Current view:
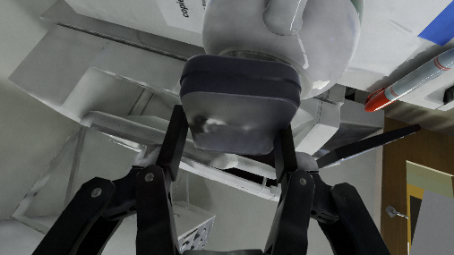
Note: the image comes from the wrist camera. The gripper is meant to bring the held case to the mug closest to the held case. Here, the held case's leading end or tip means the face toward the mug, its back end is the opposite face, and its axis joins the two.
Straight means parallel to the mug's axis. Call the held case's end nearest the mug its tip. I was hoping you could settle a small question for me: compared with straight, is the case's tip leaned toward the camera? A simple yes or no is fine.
No

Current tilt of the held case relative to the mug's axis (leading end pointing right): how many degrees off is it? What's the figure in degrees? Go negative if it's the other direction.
-15.3

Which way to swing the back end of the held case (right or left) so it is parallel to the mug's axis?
left

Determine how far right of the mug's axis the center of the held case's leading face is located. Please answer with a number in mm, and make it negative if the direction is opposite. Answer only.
-9.6

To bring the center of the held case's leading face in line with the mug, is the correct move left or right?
right

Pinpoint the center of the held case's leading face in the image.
(238, 102)

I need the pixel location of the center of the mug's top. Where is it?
(261, 80)

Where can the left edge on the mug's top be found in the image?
(215, 64)

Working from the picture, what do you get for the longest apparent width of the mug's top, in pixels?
99 px

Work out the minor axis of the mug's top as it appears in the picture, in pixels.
45 px

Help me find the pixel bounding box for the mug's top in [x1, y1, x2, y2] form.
[215, 49, 310, 102]

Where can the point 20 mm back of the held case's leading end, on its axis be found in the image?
(236, 131)

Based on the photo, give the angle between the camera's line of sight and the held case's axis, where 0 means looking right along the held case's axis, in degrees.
62.6°

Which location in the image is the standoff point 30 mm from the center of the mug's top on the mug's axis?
(247, 121)

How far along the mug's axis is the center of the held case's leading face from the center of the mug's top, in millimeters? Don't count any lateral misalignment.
19.0 mm

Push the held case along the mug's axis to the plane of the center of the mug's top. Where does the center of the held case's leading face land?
(247, 78)

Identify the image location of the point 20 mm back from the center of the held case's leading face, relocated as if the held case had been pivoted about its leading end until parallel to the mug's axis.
(228, 131)
